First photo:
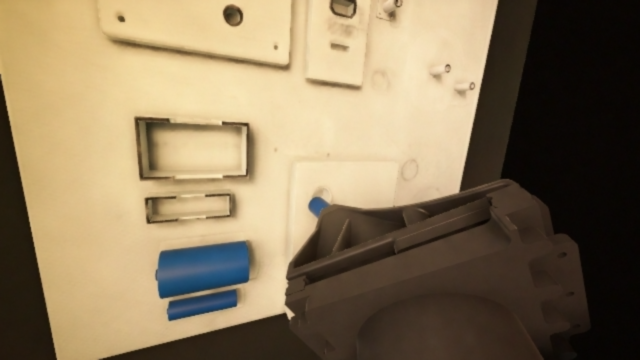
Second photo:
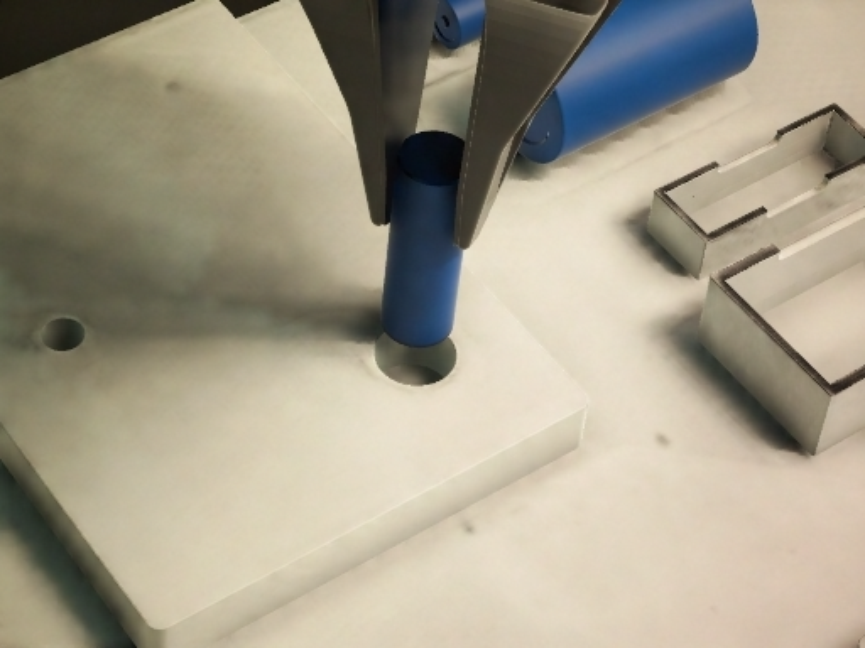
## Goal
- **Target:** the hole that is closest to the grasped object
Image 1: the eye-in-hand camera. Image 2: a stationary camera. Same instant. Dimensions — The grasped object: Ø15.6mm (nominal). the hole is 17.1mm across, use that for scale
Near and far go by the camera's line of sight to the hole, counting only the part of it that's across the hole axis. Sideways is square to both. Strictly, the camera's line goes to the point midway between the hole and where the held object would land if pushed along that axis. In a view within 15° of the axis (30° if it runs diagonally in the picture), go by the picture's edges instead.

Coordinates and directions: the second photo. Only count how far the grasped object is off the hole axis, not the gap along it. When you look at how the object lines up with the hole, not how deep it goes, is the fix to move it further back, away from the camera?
No
